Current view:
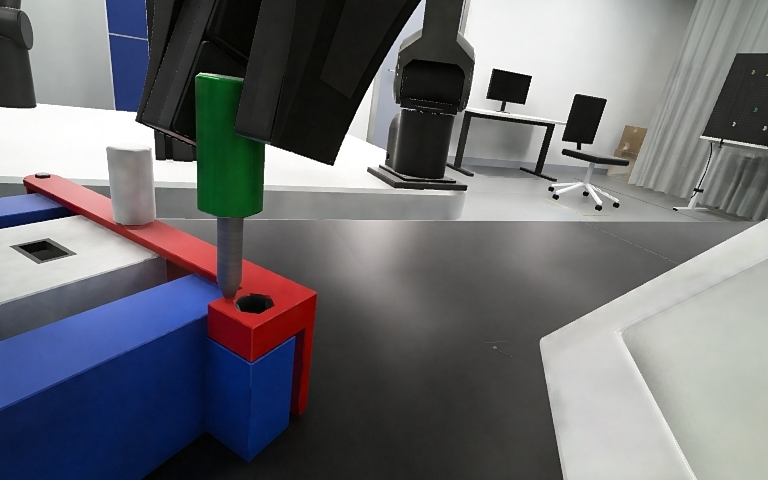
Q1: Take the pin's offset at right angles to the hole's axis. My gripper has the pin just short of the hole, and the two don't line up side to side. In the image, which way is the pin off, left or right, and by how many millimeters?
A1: Left, 6 mm

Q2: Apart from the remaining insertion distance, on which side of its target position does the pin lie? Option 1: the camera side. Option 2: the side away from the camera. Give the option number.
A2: 2

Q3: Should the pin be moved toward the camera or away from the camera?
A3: toward the camera

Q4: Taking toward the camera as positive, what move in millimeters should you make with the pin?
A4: 3 mm
